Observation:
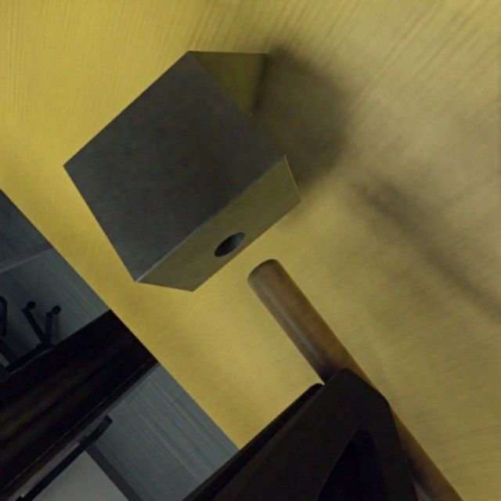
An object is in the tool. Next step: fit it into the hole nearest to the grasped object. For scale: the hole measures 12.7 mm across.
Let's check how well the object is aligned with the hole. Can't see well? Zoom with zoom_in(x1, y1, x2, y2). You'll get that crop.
zoom_in(130, 170, 370, 410)
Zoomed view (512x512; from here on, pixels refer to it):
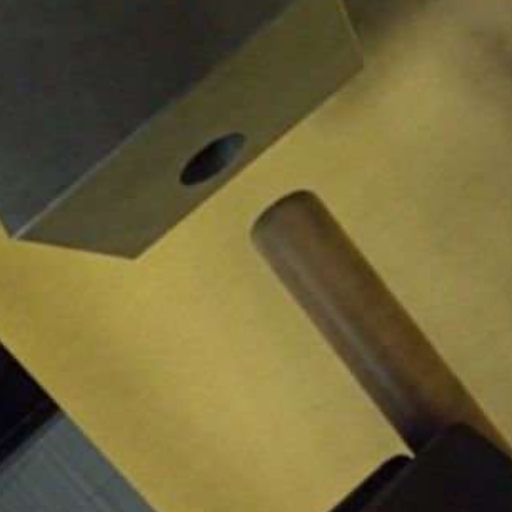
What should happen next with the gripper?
Shift the object 3.1 mm left and 6.5 mm to the far side. Then guide it straight in.
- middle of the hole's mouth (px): (212, 159)
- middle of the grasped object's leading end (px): (276, 209)
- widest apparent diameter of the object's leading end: 80 px
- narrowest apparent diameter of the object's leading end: 20 px
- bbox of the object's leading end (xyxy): [244, 183, 308, 234]
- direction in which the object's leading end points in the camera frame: [-0.59, -0.75, 0.31]
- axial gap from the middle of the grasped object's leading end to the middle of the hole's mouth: 14.8 mm
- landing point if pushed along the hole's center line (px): (219, 135)
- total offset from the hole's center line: 7.2 mm
